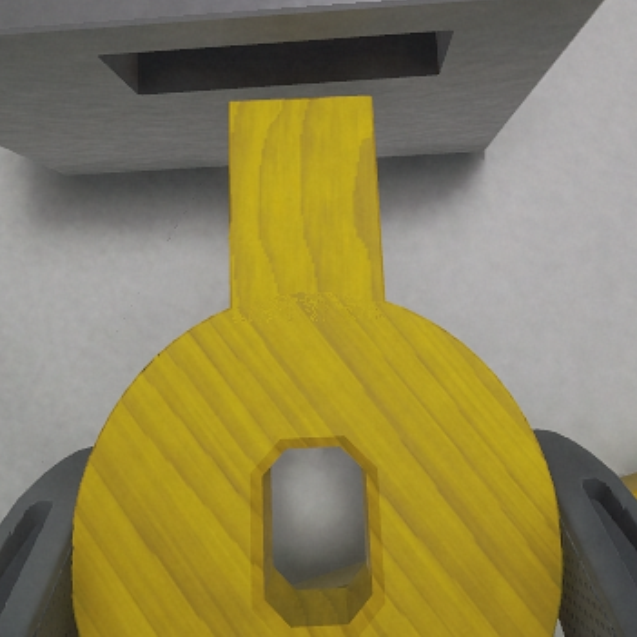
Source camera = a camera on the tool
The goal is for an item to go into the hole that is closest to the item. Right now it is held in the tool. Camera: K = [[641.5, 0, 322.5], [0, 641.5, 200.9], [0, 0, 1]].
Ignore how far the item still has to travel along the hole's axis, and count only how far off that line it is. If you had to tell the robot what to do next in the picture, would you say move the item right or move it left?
I'd say move it left.
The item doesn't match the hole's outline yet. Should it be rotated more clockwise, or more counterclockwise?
It should be rotated more counterclockwise.
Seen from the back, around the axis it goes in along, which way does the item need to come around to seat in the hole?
Counterclockwise
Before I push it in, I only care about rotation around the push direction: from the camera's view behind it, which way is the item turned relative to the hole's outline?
Clockwise
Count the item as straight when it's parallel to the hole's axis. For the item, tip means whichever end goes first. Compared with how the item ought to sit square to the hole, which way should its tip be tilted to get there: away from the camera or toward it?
Toward it
